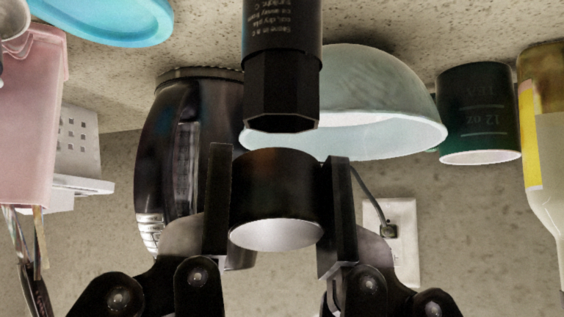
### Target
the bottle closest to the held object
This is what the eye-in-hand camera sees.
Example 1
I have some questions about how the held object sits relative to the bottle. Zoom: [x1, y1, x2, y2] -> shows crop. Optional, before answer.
[170, 90, 360, 280]
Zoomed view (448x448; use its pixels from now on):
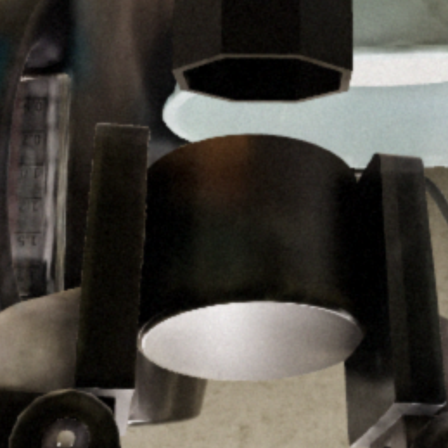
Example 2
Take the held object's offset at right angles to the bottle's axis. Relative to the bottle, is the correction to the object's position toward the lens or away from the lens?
Toward the lens
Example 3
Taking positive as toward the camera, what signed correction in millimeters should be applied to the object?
+6 mm
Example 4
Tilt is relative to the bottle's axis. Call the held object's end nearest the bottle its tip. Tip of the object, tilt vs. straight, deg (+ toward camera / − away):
-20°
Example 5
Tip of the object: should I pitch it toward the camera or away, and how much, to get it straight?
Toward, 20°
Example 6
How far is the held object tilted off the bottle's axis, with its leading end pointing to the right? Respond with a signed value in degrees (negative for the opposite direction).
-2
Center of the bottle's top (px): [262, 81]
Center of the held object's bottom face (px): [248, 191]
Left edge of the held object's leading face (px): [138, 192]
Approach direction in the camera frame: [0.01, -0.98, 0.19]
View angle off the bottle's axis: 74 degrees
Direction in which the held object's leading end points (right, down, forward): [-0.02, -0.85, 0.52]
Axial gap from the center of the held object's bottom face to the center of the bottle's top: 16 mm
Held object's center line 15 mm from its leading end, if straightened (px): [246, 289]
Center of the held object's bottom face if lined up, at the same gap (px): [261, 185]
